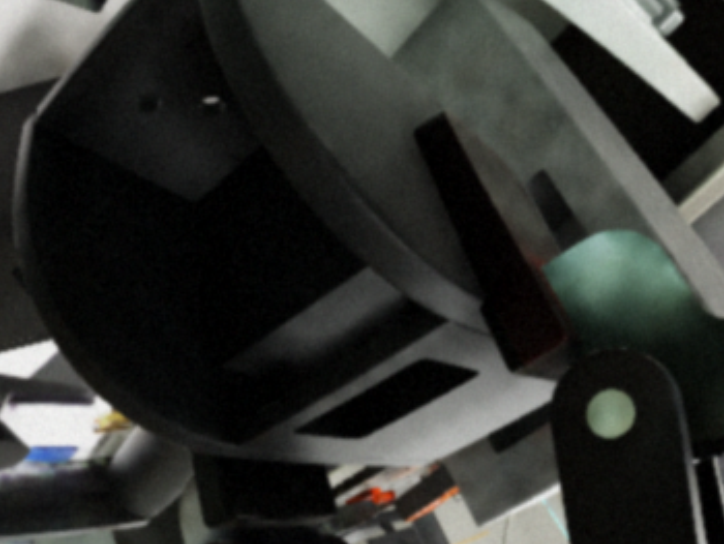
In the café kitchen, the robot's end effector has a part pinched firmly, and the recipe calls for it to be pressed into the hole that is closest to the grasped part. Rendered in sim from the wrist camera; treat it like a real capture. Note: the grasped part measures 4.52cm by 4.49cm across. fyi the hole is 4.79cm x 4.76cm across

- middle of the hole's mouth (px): (520, 314)
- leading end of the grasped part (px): (472, 319)
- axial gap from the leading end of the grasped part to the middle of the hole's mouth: 0.0192 m
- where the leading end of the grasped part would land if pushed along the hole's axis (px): (524, 318)
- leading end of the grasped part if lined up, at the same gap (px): (468, 314)
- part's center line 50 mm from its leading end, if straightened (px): (257, 313)
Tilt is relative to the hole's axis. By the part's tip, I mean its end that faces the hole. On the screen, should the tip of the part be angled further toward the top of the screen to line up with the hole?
Yes
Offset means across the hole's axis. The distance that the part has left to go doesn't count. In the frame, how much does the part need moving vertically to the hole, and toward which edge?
0.9 mm, toward the top edge
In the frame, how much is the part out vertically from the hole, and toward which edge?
0.9 mm, toward the bottom edge
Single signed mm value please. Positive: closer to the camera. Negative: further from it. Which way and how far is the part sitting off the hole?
1.0
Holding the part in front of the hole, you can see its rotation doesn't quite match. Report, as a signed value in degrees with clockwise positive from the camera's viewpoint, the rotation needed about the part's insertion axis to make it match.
-2 degrees
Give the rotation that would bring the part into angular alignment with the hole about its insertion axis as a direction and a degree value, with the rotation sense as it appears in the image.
anticlockwise 2 deg
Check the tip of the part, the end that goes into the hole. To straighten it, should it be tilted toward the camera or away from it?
Toward the camera
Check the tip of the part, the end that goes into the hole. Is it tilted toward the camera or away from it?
Away from it
